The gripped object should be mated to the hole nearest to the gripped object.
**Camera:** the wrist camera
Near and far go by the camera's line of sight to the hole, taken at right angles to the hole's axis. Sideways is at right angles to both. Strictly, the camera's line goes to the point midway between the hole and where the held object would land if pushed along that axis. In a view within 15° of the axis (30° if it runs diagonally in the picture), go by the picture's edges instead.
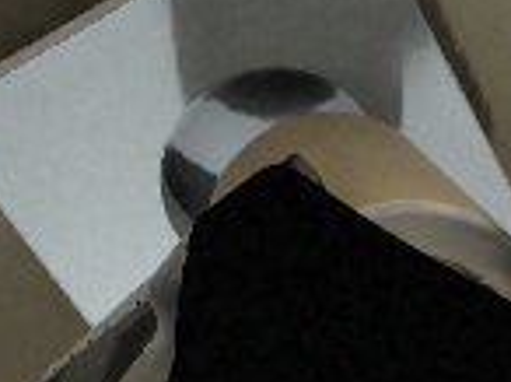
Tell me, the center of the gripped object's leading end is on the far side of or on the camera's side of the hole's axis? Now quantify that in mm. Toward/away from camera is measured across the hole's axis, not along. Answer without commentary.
far side, 5.6 mm

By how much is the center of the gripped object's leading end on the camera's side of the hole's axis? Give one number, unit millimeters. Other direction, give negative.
-5.6
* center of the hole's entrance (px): (273, 177)
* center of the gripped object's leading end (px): (327, 229)
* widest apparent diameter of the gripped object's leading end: 242 px
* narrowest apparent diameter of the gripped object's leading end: 221 px
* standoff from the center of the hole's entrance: 17.8 mm
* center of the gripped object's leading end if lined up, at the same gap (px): (289, 213)
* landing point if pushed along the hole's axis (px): (306, 191)
